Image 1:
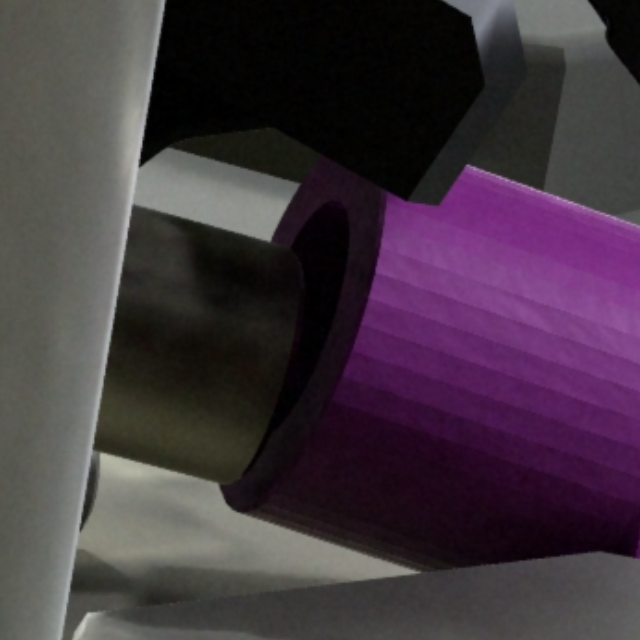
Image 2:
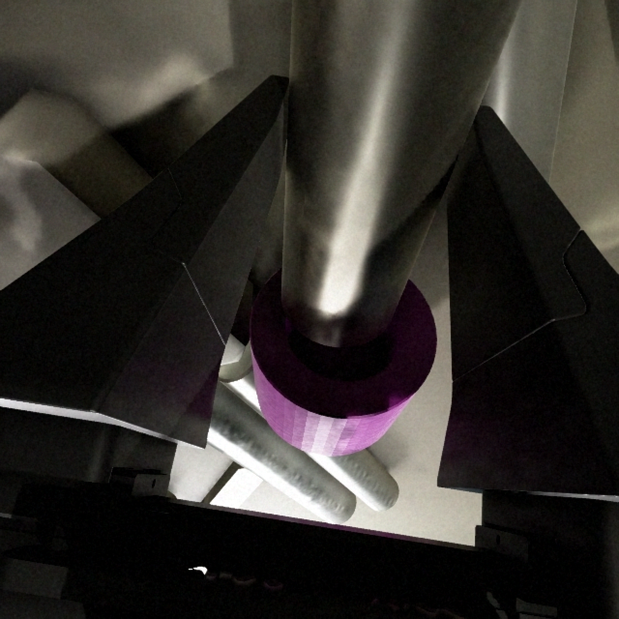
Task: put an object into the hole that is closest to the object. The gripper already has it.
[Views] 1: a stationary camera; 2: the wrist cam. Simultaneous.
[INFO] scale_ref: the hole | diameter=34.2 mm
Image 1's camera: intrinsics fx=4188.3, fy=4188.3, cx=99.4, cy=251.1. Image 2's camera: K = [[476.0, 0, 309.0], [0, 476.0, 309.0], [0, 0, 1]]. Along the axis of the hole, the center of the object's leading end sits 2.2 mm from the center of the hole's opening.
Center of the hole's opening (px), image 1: (296, 318)
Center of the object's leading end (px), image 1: (263, 367)
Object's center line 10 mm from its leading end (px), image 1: (194, 349)
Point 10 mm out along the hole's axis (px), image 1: (229, 295)
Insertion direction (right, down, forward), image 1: [0.92, 0.32, 0.23]
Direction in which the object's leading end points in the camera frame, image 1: [0.94, 0.26, 0.21]
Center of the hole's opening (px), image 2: (344, 325)
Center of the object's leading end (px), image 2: (337, 299)
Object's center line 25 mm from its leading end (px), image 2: (349, 244)
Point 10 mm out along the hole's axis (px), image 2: (348, 309)
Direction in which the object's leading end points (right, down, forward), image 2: [-0.07, 0.54, 0.84]
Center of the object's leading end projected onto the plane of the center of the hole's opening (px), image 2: (336, 303)
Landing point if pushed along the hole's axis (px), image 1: (278, 372)
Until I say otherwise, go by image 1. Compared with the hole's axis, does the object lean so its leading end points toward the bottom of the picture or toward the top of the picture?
Up
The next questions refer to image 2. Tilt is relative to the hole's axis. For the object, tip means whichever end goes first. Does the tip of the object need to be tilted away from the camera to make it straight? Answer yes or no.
yes
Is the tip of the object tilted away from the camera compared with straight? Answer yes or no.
no
